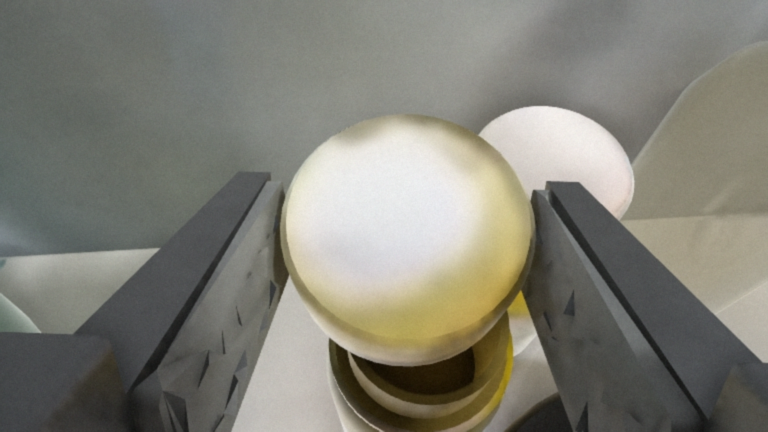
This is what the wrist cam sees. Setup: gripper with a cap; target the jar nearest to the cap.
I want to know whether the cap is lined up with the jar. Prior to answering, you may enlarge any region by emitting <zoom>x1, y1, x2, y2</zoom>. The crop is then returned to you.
<zoom>270, 62, 640, 432</zoom>
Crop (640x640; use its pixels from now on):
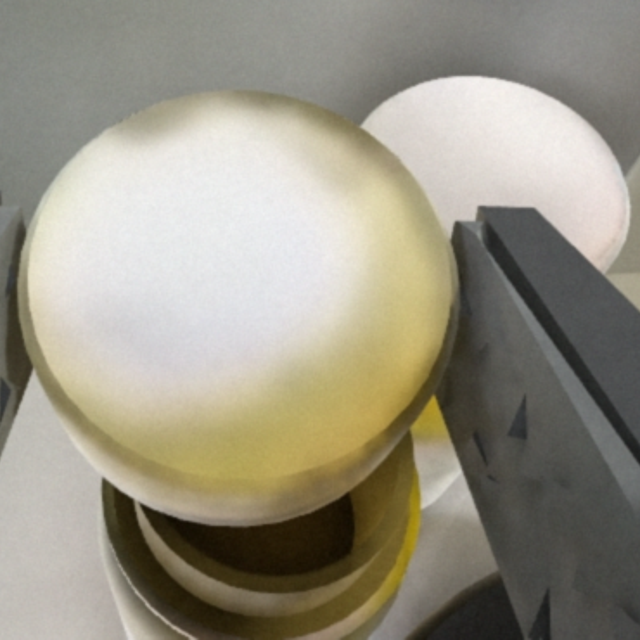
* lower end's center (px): (231, 333)
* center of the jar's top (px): (270, 443)
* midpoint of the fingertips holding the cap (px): (233, 293)
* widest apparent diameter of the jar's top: 291 px
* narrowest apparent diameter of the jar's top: 272 px
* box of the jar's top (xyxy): [128, 318, 414, 592]
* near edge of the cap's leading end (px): (196, 525)
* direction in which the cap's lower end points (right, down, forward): [0.00, 0.40, 0.92]
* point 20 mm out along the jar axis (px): (294, 344)
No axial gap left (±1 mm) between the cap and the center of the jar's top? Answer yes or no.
no
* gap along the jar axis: 10 mm
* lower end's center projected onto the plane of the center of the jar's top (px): (226, 384)
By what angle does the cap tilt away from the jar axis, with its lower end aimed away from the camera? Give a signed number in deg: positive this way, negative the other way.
8.2
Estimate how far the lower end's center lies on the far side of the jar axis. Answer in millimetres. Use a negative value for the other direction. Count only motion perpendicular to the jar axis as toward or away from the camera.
5
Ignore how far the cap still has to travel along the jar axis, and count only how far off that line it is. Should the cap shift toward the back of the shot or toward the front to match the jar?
Toward the front
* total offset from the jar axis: 7 mm
